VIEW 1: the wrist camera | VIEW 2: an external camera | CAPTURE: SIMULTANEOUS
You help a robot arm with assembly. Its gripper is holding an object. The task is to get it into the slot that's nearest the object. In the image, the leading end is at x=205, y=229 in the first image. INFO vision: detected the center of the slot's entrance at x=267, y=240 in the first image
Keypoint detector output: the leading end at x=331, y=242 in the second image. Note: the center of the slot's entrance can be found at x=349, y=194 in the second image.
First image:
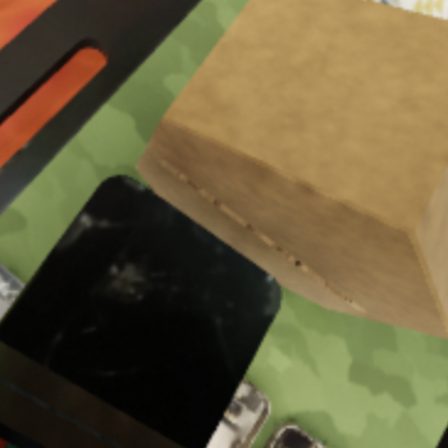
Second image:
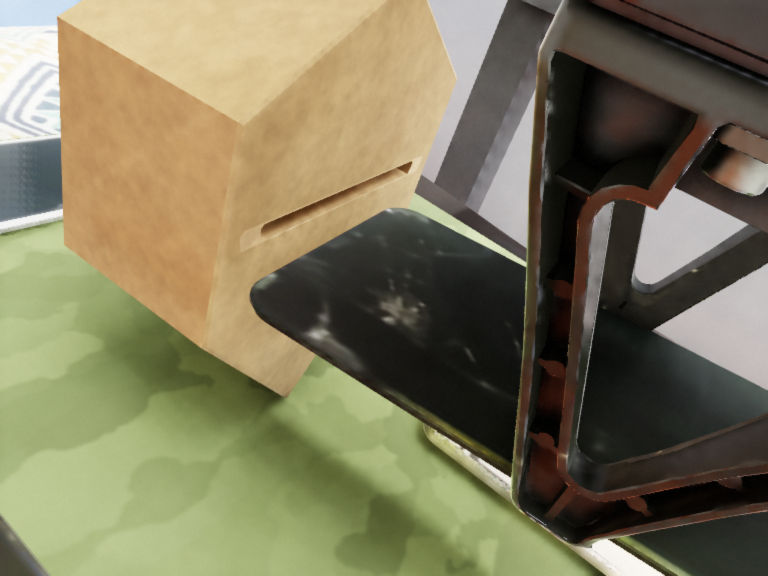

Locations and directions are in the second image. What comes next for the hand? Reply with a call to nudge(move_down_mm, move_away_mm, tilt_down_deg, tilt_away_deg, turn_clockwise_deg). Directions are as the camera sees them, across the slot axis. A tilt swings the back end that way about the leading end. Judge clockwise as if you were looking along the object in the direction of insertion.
nudge(-13.7, 14.0, 3, 0, 0)
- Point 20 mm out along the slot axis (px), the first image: x=236, y=290
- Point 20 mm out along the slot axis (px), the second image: x=407, y=228
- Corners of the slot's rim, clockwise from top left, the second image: x=261, y=225, x=413, y=160, x=408, y=173, x=258, y=242
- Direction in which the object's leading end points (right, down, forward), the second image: [-0.83, -0.47, 0.28]
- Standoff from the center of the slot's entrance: 8.5 mm
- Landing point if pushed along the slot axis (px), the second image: x=305, y=226
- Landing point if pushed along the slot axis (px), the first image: x=218, y=208
